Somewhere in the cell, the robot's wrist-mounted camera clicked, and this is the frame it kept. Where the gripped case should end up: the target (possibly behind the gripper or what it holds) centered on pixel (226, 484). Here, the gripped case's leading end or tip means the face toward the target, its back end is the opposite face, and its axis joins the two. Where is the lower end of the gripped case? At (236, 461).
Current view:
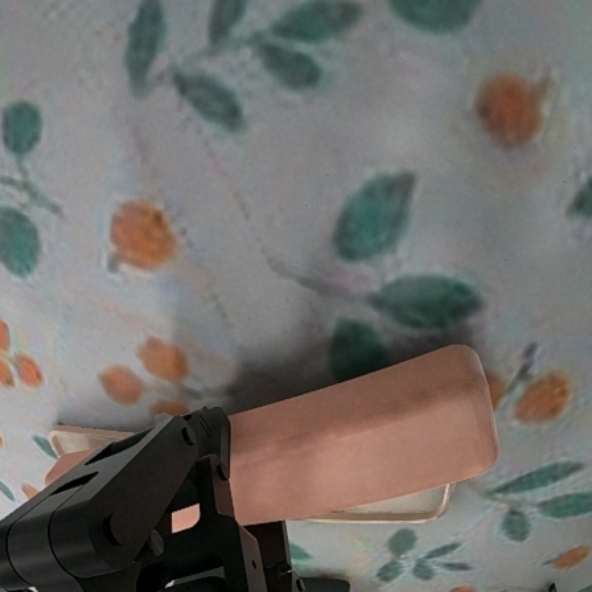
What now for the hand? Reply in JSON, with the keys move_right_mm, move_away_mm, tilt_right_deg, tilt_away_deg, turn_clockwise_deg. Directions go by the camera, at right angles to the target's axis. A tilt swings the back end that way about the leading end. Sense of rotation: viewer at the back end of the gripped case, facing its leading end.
{"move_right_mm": -0.4, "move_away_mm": 27.8, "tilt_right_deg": 0, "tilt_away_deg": 4, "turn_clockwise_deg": 17}

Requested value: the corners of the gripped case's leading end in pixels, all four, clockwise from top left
(53, 456), (473, 336), (495, 437), (99, 514)

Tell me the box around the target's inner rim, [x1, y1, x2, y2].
[46, 432, 456, 519]

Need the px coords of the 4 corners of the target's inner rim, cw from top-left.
(46, 432), (456, 451), (441, 519), (77, 487)

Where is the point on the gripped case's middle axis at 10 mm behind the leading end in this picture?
(229, 478)

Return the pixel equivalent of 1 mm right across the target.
2.1

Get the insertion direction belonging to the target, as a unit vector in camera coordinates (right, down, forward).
[0.33, -0.46, 0.82]

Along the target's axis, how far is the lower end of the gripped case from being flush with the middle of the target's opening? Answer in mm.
8 mm

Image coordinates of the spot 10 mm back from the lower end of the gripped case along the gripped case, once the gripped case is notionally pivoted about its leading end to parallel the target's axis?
(229, 479)

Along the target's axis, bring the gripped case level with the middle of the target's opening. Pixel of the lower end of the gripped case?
(241, 448)
